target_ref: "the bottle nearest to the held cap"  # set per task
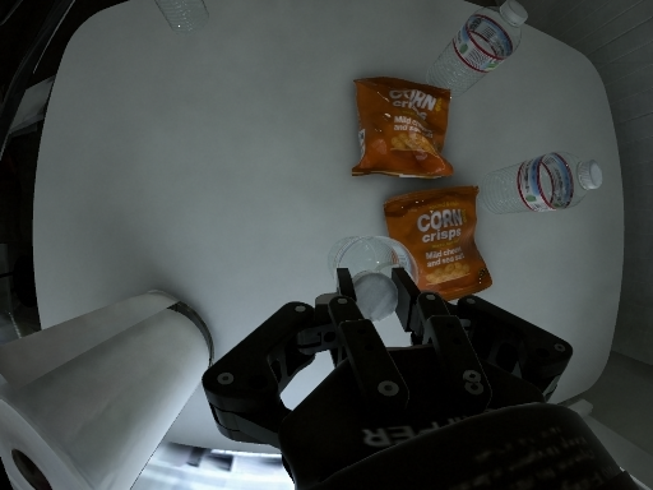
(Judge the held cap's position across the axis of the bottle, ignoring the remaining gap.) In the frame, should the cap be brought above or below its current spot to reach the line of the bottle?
Above
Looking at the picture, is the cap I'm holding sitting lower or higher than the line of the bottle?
lower
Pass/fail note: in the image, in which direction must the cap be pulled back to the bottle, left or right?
Right
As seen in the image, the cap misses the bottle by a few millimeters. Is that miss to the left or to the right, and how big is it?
To the left, 21 mm
